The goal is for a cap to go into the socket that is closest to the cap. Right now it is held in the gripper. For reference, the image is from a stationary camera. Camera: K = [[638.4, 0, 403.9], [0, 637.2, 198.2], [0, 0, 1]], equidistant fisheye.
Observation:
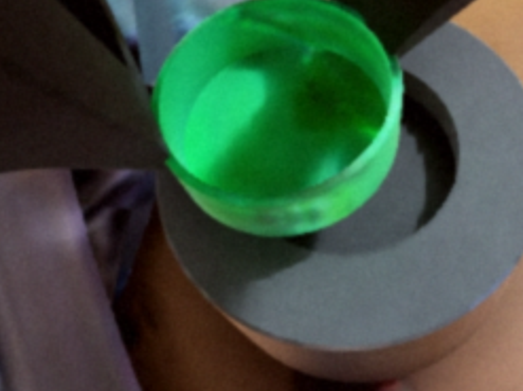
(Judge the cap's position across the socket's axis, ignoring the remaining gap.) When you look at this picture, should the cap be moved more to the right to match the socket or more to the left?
right
